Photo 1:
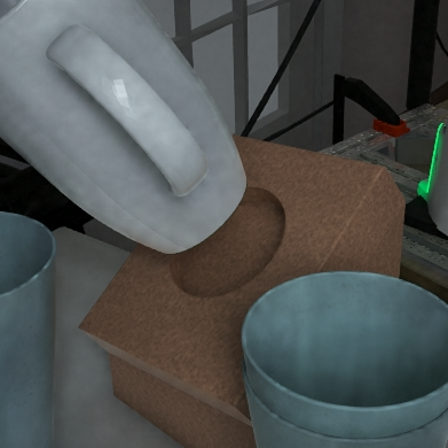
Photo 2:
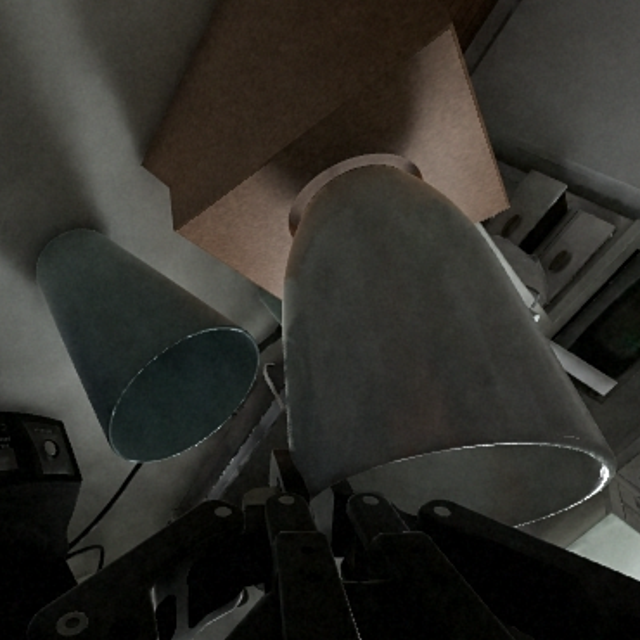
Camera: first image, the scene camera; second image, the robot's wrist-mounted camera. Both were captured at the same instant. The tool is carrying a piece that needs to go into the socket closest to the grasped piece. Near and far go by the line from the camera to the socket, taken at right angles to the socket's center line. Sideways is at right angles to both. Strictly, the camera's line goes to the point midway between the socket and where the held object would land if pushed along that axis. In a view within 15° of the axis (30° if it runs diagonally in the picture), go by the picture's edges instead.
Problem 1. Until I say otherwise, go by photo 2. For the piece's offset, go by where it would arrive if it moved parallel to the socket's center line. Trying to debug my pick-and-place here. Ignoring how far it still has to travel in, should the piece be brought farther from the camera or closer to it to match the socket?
Farther

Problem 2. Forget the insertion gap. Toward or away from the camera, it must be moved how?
Away from the camera

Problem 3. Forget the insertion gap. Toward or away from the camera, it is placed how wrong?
Too much toward the camera

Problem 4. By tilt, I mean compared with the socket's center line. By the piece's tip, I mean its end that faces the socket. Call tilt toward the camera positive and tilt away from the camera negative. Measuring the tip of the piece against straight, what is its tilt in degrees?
-13°
